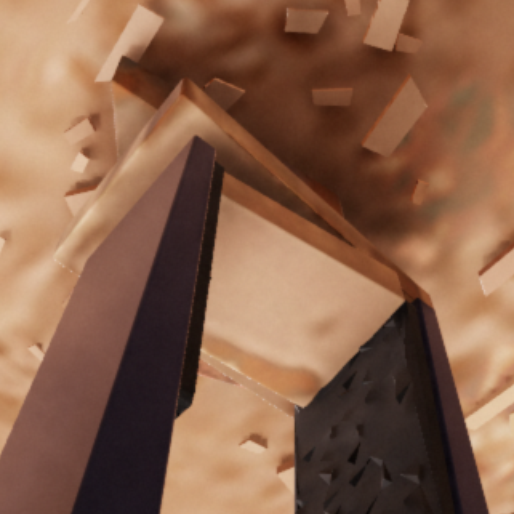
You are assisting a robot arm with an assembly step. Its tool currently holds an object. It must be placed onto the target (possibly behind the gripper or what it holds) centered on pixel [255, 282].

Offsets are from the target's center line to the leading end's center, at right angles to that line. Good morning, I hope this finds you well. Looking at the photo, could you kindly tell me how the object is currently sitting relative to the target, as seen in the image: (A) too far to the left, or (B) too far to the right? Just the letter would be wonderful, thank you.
B
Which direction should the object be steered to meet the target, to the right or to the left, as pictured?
It should be steered to the left.
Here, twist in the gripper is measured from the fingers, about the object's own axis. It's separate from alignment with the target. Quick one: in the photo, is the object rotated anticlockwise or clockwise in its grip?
It's rotated anticlockwise in its grip.
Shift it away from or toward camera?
Away
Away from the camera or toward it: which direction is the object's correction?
Away from the camera.
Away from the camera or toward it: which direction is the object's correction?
Away from the camera.
